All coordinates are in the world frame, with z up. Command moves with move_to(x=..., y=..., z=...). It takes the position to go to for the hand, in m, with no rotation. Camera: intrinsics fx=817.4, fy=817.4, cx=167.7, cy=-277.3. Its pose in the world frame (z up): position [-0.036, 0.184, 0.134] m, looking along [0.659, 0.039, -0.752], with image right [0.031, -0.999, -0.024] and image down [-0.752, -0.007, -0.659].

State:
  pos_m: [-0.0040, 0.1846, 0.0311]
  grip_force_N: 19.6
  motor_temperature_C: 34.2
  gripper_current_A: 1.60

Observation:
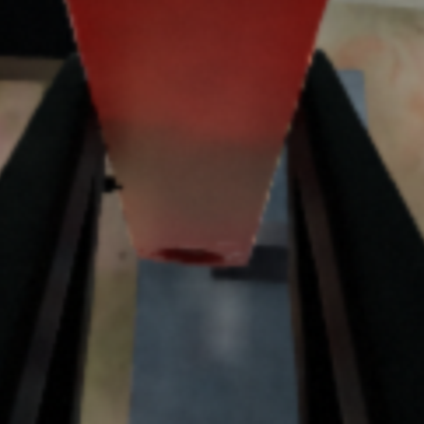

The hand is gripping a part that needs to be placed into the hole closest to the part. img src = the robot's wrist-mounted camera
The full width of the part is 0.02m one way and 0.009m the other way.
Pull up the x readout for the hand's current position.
-0.0040
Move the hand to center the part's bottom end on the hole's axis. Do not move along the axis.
move_to(x=-0.0045, y=0.1704, z=0.0311)
